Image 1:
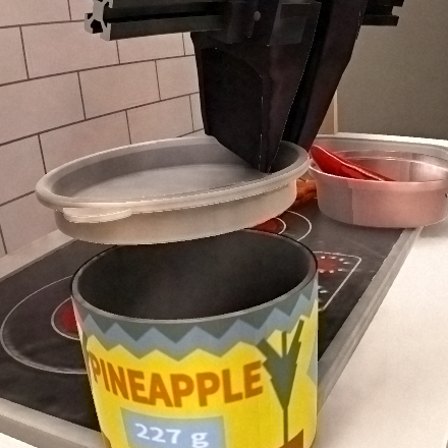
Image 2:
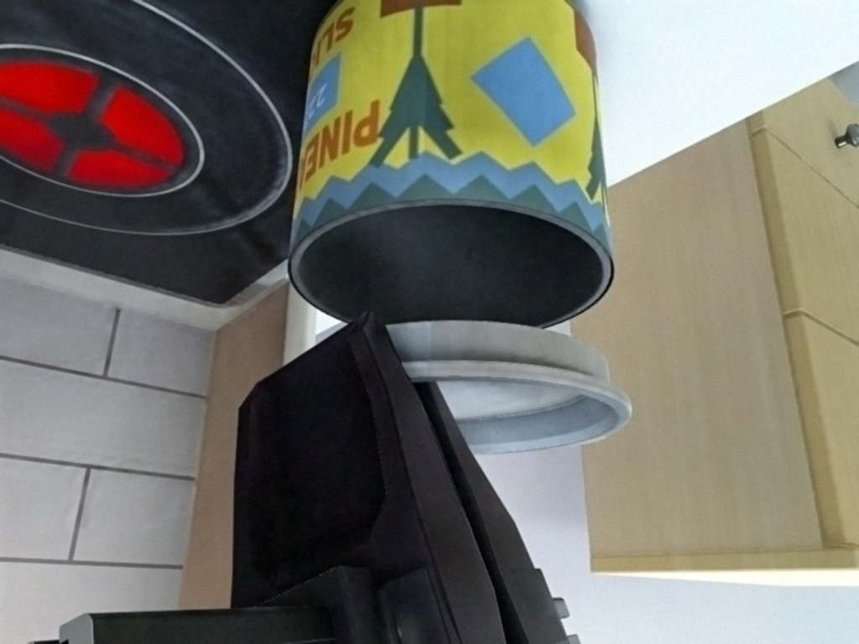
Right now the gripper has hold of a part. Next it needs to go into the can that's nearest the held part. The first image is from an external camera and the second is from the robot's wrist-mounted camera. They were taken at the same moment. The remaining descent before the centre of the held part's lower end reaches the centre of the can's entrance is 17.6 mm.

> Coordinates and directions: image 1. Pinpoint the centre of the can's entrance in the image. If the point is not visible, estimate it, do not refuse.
(192, 265)
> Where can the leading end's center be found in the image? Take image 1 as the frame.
(175, 201)
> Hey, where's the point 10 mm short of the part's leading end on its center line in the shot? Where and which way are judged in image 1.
(170, 161)
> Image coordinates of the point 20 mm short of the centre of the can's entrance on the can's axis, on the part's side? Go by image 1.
(185, 189)
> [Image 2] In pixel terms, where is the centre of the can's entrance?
(449, 284)
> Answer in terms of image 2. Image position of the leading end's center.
(452, 374)
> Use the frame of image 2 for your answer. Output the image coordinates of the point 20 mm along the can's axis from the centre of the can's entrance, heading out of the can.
(448, 381)
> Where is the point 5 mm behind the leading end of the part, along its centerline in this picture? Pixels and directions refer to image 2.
(452, 399)
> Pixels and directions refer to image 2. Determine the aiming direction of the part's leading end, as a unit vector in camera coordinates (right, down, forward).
[0.01, -0.93, 0.36]
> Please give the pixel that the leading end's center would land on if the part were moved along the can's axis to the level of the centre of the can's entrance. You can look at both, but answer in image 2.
(453, 290)
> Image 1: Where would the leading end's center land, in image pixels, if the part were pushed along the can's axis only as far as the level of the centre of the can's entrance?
(182, 268)
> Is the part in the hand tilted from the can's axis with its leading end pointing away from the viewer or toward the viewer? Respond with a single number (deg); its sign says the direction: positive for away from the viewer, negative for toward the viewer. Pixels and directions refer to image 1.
1
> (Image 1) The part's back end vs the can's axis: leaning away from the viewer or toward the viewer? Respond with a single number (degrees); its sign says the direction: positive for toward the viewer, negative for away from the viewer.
1
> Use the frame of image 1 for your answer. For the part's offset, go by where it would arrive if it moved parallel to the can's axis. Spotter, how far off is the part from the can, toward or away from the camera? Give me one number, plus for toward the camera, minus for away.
+1.1 mm
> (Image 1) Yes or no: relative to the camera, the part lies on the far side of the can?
No
